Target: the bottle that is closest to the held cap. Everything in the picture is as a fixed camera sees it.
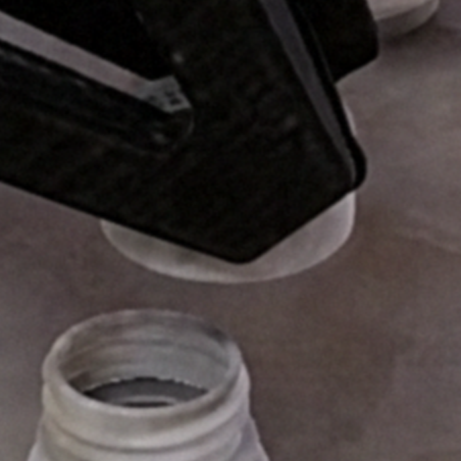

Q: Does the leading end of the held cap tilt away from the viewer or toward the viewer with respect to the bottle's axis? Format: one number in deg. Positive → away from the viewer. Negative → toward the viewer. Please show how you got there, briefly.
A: If it were straight, the held cap would be seen about 62° from end-on
It's seen about 58° from end-on
Its rear end leans 62 - 58 = 4° toward the viewer, so its leading end points away from the viewer
Final answer: 4

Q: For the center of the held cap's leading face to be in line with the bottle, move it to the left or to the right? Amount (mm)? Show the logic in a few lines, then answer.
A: Leading end at (224,215), bottle at (142,358)
Gap along the axis ≈ 18.6 mm
Pushed straight on, it lands at (224,360)
Its miss has a component of 81.9 px to the right
Scale that way ≈ 8.99 px/mm
Offset = 81.9 / 8.99 = 9.1 mm
Final answer: left, 9.1 mm

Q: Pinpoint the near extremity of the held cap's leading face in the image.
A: (228,284)

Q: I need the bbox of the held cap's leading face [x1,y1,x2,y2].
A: [101, 155, 353, 283]

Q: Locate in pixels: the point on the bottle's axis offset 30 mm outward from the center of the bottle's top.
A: (135,118)

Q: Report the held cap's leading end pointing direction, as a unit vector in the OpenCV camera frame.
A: [0.12, 0.83, 0.54]

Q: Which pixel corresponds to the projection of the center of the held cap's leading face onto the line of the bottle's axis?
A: (138,214)
